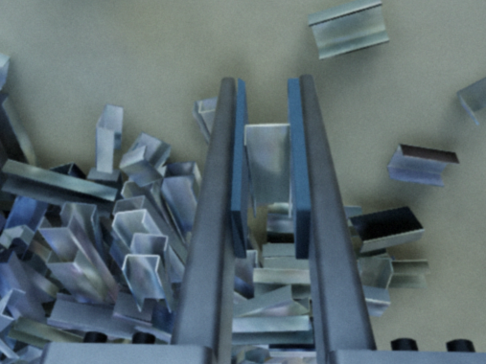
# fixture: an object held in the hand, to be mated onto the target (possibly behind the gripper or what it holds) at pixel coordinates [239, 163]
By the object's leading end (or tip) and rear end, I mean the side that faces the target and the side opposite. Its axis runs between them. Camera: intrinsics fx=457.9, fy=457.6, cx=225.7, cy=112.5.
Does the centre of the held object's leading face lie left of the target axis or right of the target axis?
Right
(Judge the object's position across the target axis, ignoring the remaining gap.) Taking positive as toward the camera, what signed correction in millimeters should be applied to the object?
-10.3 mm
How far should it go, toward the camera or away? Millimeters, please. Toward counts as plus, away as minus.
-10.3 mm
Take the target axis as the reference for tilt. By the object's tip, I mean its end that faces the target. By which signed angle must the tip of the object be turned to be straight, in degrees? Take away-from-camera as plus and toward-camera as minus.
+15°
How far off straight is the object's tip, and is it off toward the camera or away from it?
15°, toward the camera
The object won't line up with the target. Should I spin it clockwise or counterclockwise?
Spin it 12° counterclockwise.
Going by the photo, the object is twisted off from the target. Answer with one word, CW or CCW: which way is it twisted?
CW
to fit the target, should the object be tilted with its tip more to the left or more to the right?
right
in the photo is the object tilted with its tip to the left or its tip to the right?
left
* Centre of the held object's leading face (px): x=270, y=168
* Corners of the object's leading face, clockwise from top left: x=243, y=124, x=292, y=123, x=290, y=200, x=254, y=201
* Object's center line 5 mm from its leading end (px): x=270, y=183
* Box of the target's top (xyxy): [197, 106, 274, 209]
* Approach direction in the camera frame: [0.08, -0.65, 0.75]
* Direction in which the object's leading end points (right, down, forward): [0.03, -0.83, 0.56]
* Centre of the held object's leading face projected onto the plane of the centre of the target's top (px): x=270, y=143
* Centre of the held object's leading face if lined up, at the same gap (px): x=237, y=188
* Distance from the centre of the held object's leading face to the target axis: 14.4 mm
